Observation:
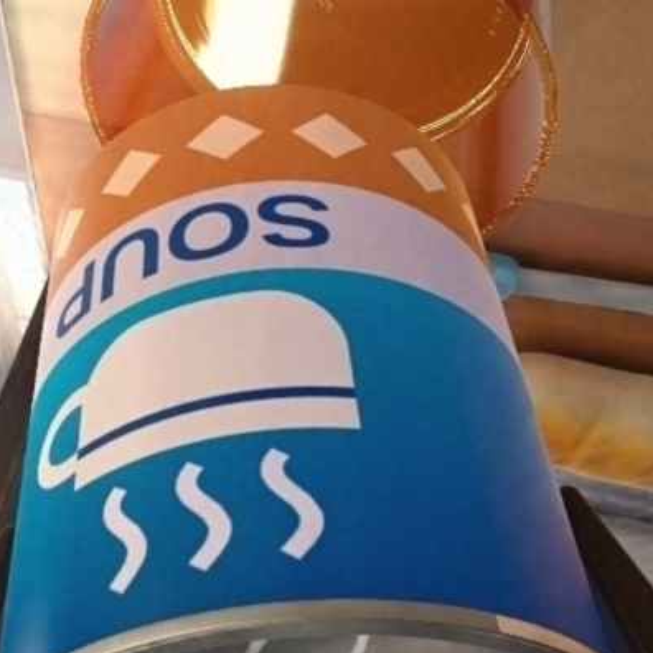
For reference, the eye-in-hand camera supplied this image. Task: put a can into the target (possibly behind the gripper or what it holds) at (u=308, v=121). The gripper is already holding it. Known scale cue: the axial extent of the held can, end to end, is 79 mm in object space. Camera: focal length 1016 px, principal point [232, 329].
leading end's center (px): [264, 263]
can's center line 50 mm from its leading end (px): [286, 538]
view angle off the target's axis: 41.5°
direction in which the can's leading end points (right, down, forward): [-0.03, -0.72, 0.70]
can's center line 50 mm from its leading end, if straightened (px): [188, 553]
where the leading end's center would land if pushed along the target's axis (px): [303, 117]
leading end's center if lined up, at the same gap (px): [270, 267]

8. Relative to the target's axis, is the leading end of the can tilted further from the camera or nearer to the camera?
further

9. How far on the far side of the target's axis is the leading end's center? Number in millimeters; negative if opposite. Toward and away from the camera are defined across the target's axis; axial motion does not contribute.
-1

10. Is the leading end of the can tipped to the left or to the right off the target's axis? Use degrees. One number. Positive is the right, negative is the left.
-13.0

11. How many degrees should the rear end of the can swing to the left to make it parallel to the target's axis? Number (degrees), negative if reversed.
13.0

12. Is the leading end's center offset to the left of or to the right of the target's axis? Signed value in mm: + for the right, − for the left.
-1
